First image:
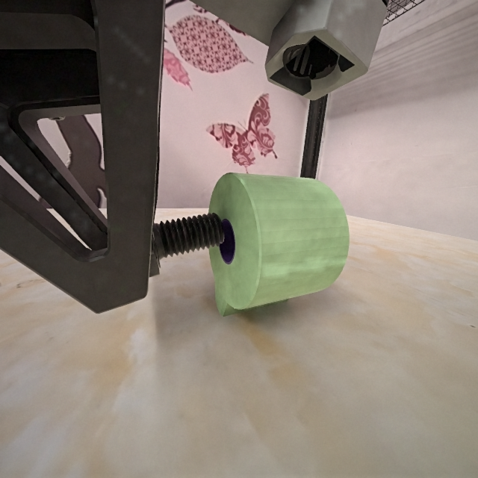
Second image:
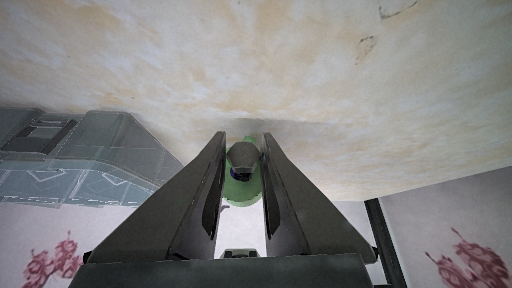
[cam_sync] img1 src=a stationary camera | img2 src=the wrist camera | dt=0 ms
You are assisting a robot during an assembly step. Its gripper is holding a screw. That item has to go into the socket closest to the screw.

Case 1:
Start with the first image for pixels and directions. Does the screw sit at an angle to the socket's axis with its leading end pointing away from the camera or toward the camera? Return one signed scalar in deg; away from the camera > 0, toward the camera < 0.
-3
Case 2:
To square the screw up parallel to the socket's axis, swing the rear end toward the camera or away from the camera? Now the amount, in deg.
Toward, 3°
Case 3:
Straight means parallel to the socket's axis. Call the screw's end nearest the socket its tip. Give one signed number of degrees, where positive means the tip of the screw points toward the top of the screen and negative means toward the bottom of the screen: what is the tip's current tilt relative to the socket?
8
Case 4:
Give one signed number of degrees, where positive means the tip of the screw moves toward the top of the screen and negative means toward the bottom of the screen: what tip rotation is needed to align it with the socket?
-8
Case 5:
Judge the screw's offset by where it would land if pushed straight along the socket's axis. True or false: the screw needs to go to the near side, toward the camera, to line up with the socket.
True
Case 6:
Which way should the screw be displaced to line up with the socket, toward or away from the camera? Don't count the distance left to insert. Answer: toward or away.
toward
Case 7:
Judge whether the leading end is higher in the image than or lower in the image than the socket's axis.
Higher
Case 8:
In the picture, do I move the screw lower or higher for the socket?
Move it lower in the picture.
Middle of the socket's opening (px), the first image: (226, 241)
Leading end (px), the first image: (219, 228)
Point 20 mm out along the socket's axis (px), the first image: (173, 245)
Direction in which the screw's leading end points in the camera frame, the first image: [0.91, -0.20, 0.36]
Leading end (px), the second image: (245, 175)
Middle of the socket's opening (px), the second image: (240, 170)
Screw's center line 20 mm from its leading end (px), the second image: (244, 163)
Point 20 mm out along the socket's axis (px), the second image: (238, 162)
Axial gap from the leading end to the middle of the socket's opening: 1.4 mm
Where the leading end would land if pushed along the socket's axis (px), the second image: (245, 175)
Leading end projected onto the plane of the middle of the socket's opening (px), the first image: (222, 228)
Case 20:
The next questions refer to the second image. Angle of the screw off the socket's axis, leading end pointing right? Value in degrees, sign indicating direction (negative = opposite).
-3
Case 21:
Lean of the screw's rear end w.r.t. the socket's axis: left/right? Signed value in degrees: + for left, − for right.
-3
